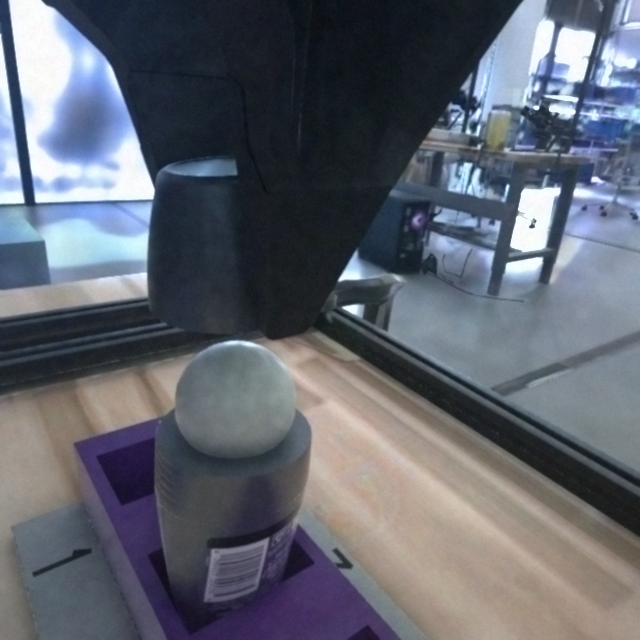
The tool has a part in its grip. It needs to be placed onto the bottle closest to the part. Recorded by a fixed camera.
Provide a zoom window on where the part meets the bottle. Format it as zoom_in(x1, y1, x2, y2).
zoom_in(40, 110, 370, 440)
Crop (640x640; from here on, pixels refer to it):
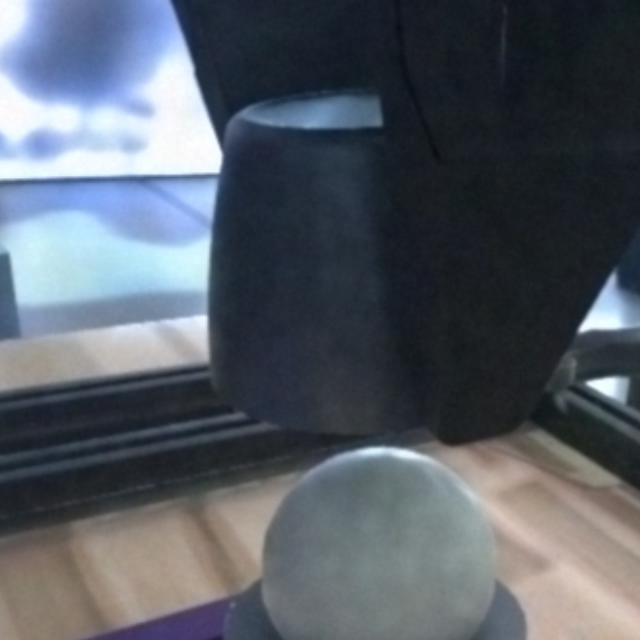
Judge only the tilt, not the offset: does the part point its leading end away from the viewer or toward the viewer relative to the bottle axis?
Away
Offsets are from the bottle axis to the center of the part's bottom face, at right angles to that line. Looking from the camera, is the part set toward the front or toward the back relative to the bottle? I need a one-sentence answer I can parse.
It is set toward the front.
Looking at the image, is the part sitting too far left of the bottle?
No
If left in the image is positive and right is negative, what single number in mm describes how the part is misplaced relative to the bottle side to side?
-1 mm
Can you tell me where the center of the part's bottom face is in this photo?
(391, 354)
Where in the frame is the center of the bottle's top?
(382, 460)
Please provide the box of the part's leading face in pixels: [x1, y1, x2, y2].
[211, 295, 565, 435]
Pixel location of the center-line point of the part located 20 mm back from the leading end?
(377, 202)
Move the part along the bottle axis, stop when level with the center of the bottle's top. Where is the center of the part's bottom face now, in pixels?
(389, 469)
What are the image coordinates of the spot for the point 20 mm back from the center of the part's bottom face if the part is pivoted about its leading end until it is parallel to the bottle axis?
(394, 200)
